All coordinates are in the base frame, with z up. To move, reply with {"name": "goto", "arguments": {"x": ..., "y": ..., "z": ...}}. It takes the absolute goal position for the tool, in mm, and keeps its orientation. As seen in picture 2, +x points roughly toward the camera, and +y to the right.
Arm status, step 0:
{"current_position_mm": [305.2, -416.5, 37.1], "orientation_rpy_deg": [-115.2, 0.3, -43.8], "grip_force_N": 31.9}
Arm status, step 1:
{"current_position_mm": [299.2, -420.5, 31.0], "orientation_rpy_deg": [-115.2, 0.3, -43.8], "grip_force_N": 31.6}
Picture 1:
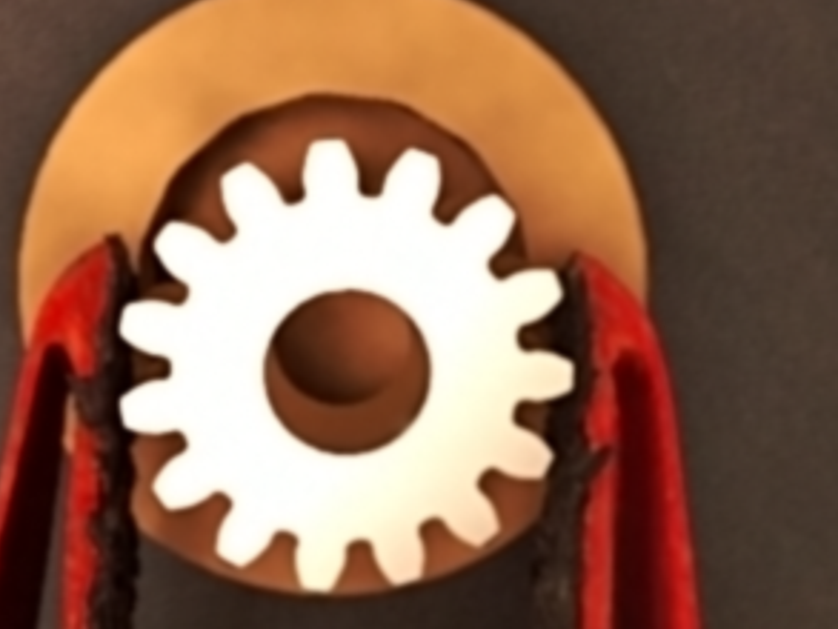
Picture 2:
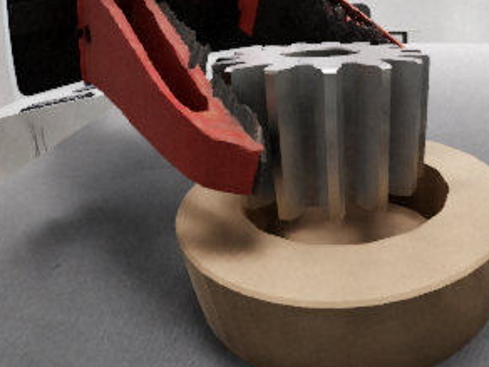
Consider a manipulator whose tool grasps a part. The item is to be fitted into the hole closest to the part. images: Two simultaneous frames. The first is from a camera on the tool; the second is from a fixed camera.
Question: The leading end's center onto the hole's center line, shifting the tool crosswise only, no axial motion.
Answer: {"name": "goto", "arguments": {"x": 301.7, "y": -416.6, "z": 31.0}}
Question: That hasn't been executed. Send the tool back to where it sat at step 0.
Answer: {"name": "goto", "arguments": {"x": 305.2, "y": -416.5, "z": 37.1}}
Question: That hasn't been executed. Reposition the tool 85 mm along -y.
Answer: {"name": "goto", "arguments": {"x": 299.2, "y": -505.5, "z": 31.0}}
